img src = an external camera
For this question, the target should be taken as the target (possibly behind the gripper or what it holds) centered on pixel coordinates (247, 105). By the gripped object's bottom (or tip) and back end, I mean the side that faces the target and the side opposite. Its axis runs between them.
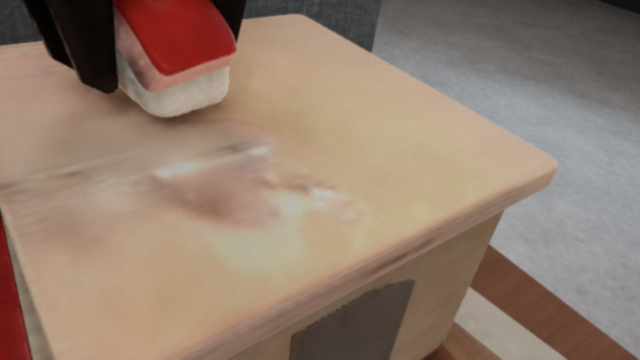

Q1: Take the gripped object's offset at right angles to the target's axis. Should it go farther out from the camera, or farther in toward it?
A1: Farther in toward the camera, 7 mm.
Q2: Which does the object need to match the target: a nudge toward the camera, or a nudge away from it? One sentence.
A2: It needs a nudge toward the camera.
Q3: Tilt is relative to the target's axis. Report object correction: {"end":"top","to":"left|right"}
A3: {"end":"top","to":"left"}
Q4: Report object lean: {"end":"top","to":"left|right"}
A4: {"end":"top","to":"right"}
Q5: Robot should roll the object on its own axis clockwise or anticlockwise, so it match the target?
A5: clockwise
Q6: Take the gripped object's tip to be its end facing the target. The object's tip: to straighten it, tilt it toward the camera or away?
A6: Toward, by 4.4°.
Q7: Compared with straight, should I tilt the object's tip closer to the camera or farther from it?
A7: Closer to the camera.
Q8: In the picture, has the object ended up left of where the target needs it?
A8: Yes
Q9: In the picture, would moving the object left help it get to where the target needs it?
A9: No
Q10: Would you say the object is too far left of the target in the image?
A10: Yes
